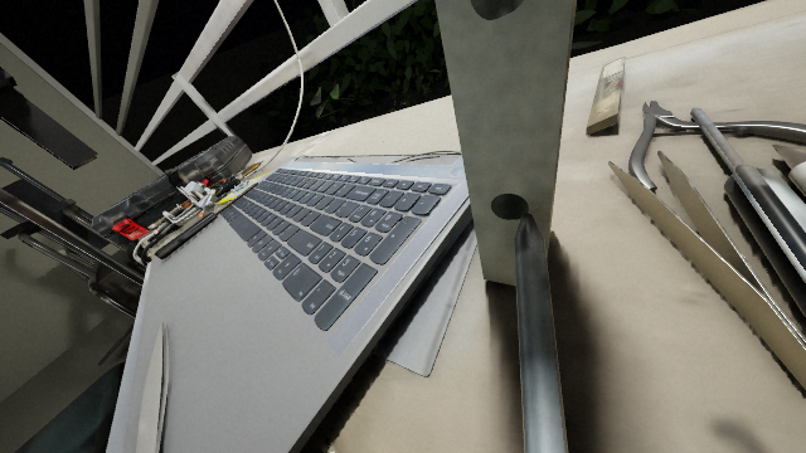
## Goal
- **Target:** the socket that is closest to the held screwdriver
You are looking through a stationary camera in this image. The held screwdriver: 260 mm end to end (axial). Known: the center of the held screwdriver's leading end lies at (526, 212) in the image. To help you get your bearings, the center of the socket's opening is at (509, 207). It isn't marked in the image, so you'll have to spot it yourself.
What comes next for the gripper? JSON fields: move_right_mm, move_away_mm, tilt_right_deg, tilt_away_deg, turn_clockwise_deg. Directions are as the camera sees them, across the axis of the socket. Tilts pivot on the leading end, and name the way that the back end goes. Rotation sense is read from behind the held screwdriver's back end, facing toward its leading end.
{"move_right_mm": -5.0, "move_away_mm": 0.0, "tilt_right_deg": -14, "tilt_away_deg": -15, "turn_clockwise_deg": 0}
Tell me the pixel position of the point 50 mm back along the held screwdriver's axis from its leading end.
(542, 420)
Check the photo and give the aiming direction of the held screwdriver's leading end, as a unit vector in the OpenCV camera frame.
[0.15, -0.89, 0.44]
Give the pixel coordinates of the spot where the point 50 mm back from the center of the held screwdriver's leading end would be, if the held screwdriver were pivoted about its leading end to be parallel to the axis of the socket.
(486, 398)
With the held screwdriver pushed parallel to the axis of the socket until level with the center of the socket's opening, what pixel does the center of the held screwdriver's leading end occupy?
(526, 210)
